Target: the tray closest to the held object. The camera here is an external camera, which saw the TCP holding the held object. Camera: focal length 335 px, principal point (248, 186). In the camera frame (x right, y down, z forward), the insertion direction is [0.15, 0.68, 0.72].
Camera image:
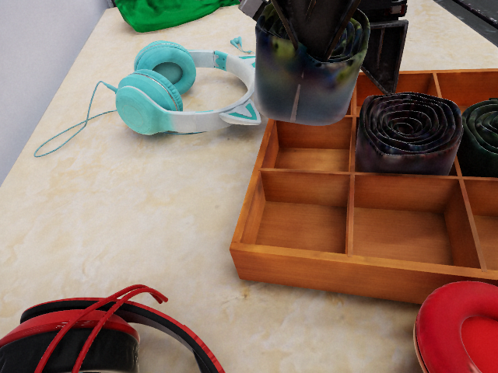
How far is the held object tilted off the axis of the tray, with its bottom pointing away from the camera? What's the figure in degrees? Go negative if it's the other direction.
+4
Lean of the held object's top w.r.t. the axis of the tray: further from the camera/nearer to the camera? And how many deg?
nearer, 4 degrees
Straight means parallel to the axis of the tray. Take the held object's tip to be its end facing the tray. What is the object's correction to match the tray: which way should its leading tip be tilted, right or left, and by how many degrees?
Right, 11 degrees
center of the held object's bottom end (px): (301, 95)
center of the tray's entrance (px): (308, 141)
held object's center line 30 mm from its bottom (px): (307, 64)
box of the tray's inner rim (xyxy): [260, 116, 352, 172]
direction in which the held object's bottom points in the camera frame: [-0.02, 0.62, 0.79]
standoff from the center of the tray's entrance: 53.3 mm
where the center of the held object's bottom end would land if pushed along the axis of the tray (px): (303, 142)
